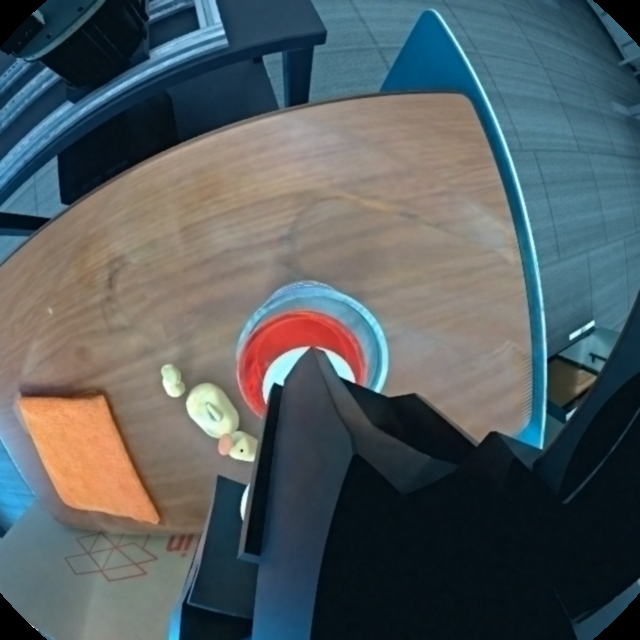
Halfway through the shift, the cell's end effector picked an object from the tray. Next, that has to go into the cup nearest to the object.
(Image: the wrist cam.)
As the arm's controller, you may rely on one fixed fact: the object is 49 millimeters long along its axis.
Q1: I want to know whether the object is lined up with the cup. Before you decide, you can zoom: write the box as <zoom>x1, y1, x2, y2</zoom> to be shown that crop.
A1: <zoom>190, 210, 440, 460</zoom>
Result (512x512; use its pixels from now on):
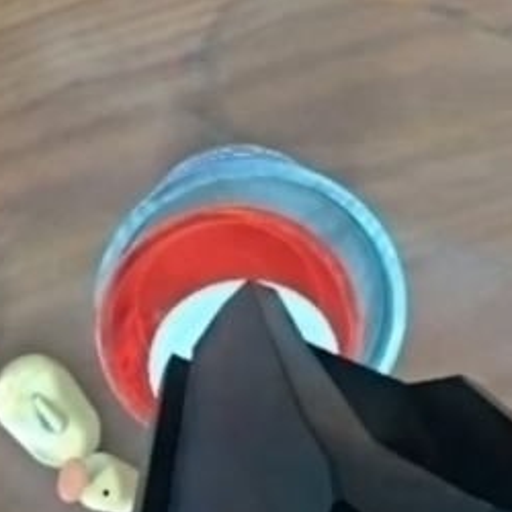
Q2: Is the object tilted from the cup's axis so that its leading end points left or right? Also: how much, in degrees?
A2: 0.5° right
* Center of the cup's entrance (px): [230, 342]
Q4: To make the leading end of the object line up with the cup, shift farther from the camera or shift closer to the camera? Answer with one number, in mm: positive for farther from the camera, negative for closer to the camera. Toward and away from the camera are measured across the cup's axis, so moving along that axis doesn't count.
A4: +0.6
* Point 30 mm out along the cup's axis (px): [236, 428]
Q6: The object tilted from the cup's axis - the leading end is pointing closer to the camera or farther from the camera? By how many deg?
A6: 5.3° closer
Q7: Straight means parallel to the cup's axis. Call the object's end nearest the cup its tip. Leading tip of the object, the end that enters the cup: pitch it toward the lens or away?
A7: Away
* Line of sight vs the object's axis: 29.6°
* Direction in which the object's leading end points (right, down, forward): [-0.08, -0.27, 0.96]
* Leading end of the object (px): [244, 365]
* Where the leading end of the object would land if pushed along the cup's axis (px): [241, 337]
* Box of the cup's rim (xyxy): [108, 221, 350, 446]
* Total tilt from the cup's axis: 5.3°
